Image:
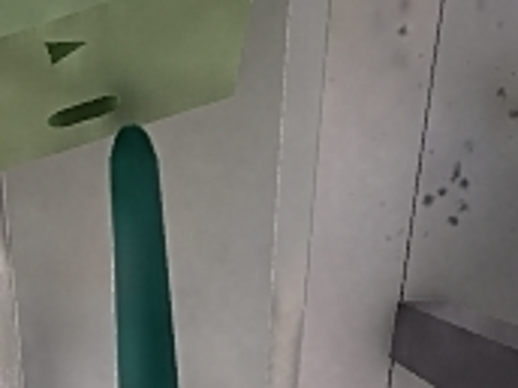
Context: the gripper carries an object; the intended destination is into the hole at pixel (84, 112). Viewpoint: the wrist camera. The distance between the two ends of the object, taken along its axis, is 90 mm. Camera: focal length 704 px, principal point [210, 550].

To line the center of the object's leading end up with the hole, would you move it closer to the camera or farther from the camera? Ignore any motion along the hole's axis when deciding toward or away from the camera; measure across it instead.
closer
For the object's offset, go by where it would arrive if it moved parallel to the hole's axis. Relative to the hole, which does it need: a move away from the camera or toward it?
toward
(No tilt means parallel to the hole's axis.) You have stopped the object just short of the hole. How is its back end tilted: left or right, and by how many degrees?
Left, 14°
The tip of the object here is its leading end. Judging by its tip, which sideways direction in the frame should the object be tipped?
Left
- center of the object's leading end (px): [131, 128]
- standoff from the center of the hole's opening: 1.7 mm
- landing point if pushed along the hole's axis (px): [126, 111]
